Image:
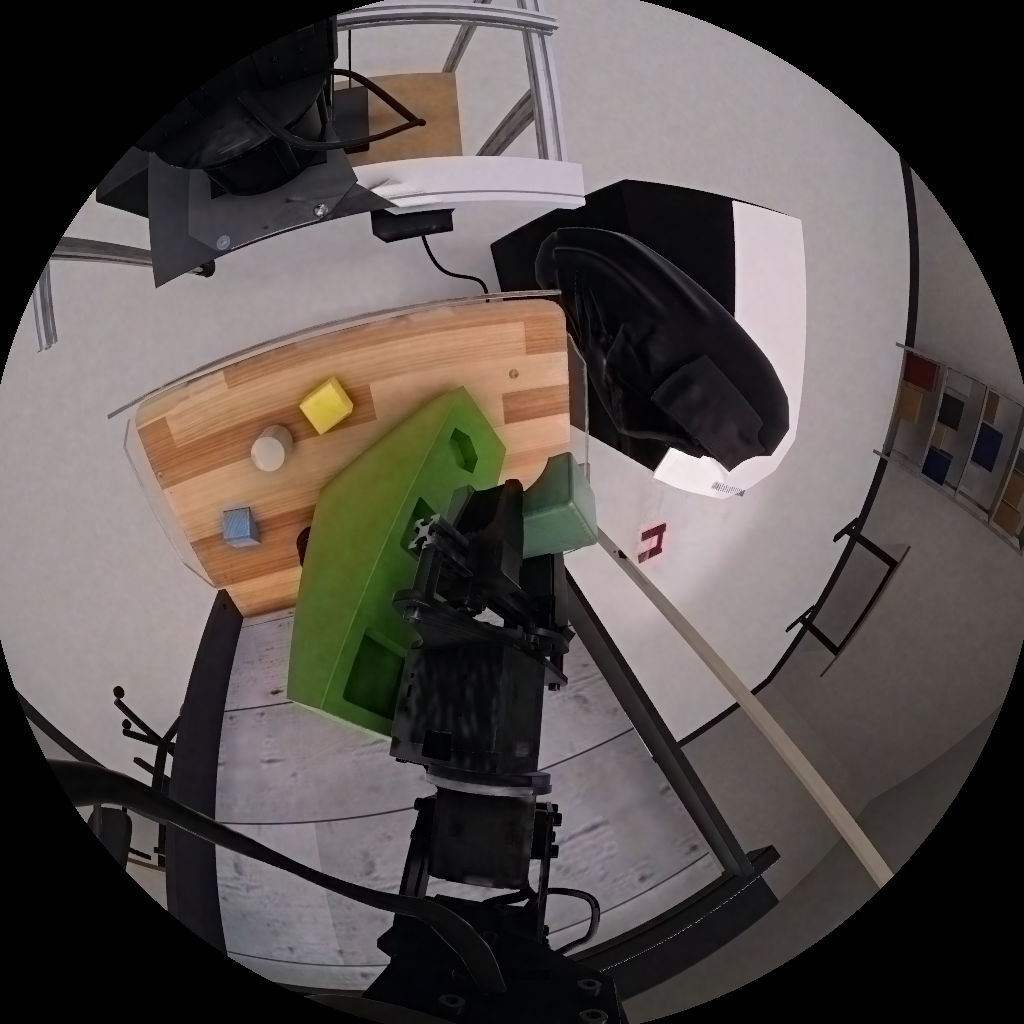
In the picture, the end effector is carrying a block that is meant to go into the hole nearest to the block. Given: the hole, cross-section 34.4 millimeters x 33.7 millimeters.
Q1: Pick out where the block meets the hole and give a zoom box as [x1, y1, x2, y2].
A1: [280, 360, 610, 690]
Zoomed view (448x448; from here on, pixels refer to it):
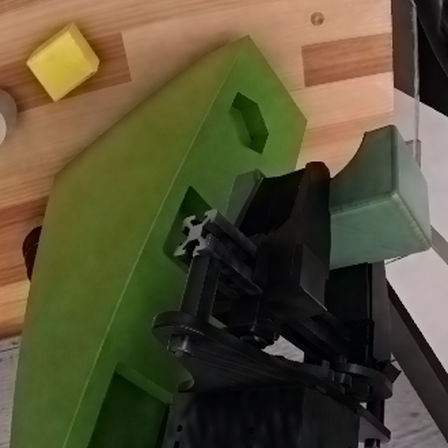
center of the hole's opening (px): [203, 243]
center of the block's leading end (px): [249, 231]
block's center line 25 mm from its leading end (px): [310, 214]
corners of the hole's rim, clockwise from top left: [189, 184], [238, 237], [218, 302], [161, 250]
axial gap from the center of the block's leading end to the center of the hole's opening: 26 mm
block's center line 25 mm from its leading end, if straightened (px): [310, 214]
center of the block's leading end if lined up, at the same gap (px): [257, 229]
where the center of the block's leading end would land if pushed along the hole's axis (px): [195, 245]

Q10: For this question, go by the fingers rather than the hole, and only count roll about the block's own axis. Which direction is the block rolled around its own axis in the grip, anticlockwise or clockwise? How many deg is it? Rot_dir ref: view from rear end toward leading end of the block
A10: 0°

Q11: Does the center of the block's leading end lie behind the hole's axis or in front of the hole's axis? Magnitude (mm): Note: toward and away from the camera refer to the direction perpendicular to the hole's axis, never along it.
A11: 5 mm in front

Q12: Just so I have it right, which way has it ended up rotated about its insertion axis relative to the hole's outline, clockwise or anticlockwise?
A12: Anticlockwise

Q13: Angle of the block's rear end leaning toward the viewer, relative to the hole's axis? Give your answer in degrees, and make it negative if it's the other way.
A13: -1

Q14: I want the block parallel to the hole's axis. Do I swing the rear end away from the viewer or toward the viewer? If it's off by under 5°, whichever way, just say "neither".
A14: neither
